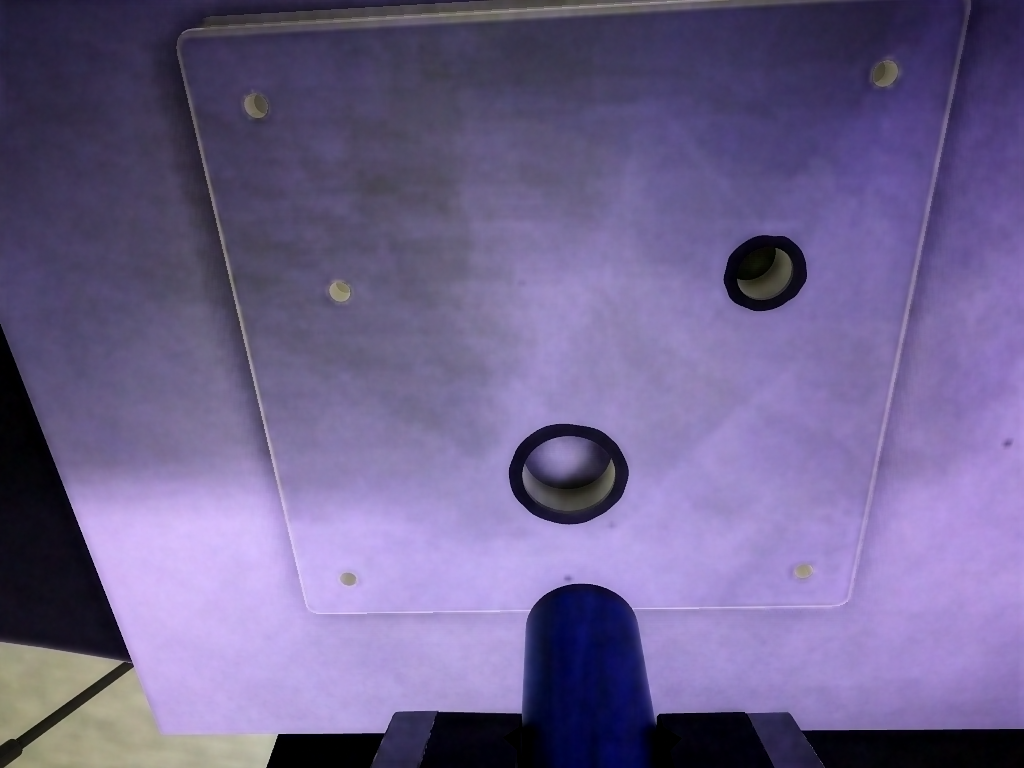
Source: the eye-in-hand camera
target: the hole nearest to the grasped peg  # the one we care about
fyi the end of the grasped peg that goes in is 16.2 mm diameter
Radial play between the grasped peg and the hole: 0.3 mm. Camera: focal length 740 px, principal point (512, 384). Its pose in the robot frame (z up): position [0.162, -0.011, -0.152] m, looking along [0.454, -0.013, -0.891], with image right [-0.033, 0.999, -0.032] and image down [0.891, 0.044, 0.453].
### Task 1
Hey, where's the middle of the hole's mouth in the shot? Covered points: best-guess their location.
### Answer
(568, 476)
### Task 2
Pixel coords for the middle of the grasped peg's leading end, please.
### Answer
(581, 629)
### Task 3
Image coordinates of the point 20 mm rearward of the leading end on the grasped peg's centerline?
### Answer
(587, 738)
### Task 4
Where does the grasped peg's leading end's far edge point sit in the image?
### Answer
(584, 674)
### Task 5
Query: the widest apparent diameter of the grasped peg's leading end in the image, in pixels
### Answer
113 px
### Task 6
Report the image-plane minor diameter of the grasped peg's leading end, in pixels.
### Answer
93 px
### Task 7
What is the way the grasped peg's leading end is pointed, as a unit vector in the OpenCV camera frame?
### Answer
[0.05, -0.33, 0.94]
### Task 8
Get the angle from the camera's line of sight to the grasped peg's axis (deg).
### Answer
38°
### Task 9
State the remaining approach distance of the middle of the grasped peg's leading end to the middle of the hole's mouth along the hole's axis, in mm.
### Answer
34.9 mm
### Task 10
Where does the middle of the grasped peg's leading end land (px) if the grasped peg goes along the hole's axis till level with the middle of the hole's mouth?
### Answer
(572, 489)
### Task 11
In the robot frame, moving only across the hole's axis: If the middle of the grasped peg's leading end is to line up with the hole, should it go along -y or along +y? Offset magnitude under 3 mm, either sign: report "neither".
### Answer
neither
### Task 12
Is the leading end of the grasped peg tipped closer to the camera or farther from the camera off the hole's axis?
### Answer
Farther
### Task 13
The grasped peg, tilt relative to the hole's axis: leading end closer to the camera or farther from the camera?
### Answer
Farther
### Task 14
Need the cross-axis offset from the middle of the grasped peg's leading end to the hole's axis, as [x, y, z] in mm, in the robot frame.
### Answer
[-2.9, -0.8, 0.0]
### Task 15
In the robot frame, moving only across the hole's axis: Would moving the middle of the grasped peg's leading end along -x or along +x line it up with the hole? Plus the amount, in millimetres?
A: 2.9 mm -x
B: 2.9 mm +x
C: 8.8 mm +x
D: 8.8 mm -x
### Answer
A
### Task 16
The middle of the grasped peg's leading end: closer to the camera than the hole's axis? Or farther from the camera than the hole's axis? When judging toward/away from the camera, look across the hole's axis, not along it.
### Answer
Farther
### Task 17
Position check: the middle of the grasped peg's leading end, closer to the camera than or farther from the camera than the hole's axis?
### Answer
Farther
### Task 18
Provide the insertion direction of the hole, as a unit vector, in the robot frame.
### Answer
[0.00, 0.00, -1.00]
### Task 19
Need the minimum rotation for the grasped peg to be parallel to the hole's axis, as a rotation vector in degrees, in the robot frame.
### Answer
[-1, 7, 0]
